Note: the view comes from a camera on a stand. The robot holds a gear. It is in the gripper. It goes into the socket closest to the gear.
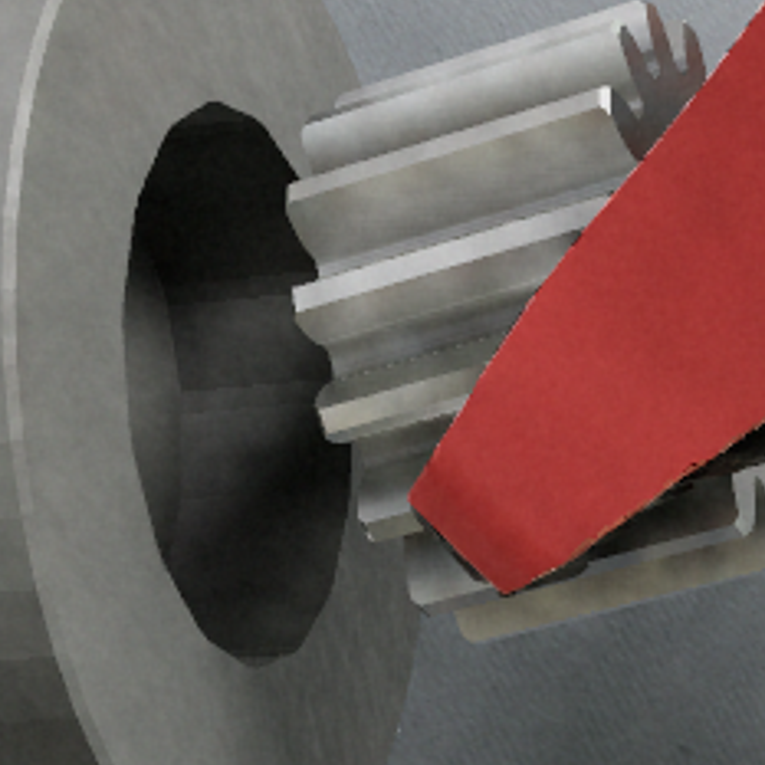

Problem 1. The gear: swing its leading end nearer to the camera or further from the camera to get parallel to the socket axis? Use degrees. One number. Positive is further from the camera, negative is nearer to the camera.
-1
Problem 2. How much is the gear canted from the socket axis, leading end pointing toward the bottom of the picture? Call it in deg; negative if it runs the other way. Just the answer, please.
10
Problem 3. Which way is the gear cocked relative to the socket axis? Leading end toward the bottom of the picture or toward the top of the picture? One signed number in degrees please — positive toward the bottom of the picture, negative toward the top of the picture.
10
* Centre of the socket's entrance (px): (244, 383)
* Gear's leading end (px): (415, 367)
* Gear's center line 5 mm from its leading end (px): (475, 350)
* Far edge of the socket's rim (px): (349, 373)
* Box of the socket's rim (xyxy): [122, 101, 351, 666]
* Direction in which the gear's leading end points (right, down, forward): [-0.87, 0.27, 0.40]
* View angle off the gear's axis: 69°
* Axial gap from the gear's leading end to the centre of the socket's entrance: 14 mm
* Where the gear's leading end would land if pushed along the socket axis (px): (242, 383)
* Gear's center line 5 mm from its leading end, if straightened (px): (478, 361)
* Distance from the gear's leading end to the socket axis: 0 mm
